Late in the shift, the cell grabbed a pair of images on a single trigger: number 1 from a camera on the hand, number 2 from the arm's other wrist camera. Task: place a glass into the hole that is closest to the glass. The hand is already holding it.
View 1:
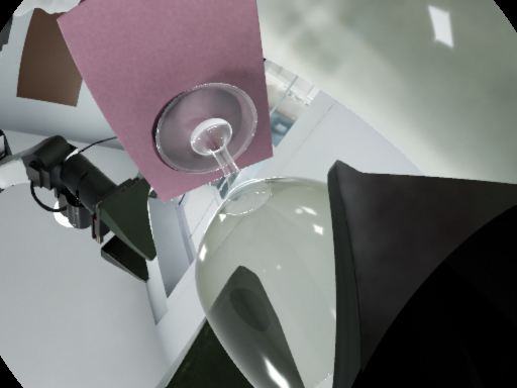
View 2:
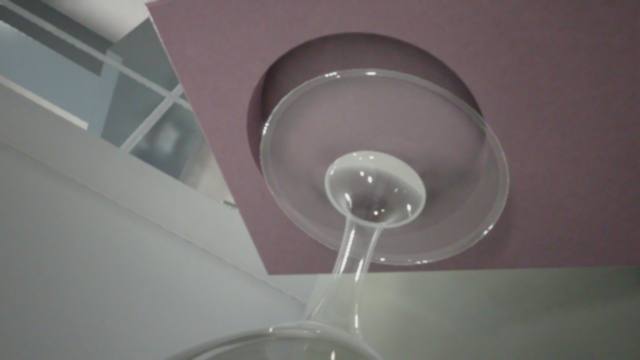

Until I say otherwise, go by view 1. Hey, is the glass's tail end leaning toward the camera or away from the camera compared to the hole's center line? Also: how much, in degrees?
3° away
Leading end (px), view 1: (208, 132)
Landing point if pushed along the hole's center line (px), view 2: (382, 158)
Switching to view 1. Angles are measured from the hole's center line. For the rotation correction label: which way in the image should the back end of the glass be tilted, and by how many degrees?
Left, 3°
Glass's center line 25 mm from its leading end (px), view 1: (225, 161)
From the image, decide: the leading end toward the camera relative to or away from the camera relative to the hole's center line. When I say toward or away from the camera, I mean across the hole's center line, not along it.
Toward
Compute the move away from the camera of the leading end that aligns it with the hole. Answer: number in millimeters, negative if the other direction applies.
4.2
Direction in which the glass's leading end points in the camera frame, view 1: [-0.46, -0.72, 0.52]
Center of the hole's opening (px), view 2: (361, 147)
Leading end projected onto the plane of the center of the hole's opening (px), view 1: (205, 126)
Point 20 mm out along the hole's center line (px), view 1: (210, 155)
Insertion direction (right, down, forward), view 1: [-0.41, -0.71, 0.58]
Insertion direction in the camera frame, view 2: [0.23, -0.60, 0.77]
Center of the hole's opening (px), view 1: (201, 134)
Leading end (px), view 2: (378, 176)
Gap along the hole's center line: 7.0 mm
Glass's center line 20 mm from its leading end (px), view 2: (359, 239)
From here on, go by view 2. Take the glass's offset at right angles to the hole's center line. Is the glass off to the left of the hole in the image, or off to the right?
It's off to the right.
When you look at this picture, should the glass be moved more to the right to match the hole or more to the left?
left
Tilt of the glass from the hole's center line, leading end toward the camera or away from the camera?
Toward
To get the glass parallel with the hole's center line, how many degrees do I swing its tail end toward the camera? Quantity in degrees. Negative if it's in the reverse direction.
4
